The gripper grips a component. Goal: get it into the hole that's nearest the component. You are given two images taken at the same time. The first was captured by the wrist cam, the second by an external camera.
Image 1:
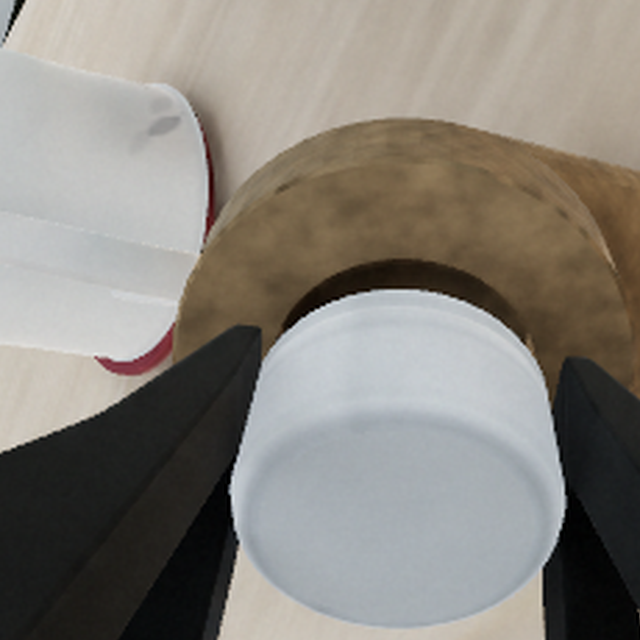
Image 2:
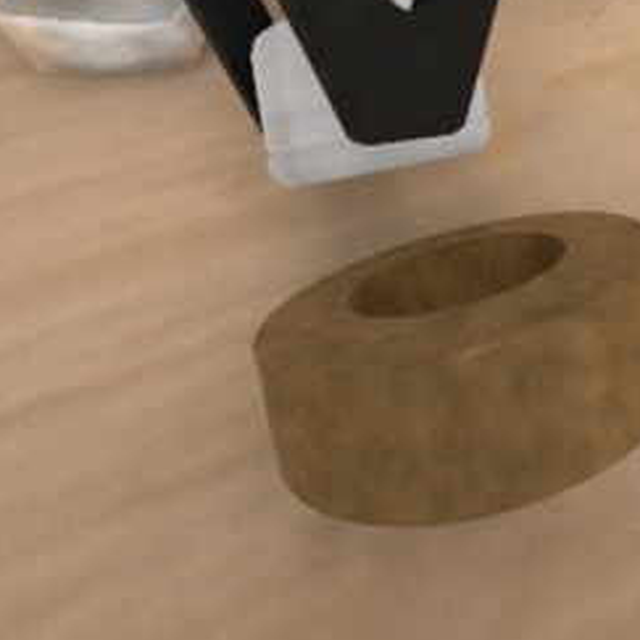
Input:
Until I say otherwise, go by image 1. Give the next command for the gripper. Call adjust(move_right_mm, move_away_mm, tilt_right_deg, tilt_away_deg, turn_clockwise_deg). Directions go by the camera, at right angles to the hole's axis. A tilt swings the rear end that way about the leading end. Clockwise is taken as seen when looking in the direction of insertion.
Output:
adjust(0.3, 8.0, 0, -4, 0)
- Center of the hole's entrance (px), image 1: (403, 377)
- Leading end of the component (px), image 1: (400, 400)
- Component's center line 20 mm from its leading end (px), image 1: (396, 521)
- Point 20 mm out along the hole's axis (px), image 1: (400, 467)
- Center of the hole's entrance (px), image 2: (456, 268)
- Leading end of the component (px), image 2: (386, 167)
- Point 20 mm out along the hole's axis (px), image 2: (426, 143)
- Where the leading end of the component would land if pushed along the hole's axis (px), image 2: (415, 288)
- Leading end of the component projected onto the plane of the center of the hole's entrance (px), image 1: (403, 324)
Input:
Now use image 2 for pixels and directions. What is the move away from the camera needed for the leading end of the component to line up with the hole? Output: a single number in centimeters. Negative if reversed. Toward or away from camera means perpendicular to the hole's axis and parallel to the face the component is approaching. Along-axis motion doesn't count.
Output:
0.43
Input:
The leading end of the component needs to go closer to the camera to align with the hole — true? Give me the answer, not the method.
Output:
No
